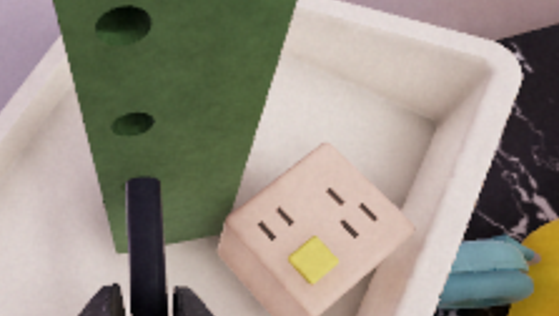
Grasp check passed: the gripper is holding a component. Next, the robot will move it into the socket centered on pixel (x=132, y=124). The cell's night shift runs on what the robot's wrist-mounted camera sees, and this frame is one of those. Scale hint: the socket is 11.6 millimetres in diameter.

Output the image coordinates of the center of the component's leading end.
[143, 182]
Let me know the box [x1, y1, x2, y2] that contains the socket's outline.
[110, 112, 154, 136]
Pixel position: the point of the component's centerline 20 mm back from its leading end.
[146, 251]
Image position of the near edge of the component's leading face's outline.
[141, 176]
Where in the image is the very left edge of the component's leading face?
[125, 184]
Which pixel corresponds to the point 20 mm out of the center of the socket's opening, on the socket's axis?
[147, 193]
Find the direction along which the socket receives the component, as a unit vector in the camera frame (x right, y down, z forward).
[-0.21, -0.91, 0.36]
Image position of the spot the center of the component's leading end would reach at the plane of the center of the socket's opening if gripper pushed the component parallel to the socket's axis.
[136, 154]
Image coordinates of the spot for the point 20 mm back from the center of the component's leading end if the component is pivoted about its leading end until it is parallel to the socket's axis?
[157, 248]
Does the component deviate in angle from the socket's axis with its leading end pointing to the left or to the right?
right
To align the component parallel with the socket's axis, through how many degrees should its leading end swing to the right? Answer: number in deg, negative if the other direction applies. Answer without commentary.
-9
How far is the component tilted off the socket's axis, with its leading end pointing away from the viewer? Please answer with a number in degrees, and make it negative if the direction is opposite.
-4
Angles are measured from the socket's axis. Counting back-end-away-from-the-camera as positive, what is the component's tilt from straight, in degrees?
4 degrees
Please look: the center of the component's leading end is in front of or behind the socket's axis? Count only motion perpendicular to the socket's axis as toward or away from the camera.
behind
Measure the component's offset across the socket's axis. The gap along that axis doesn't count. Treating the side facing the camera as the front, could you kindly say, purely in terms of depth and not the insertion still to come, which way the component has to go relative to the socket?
Toward the front
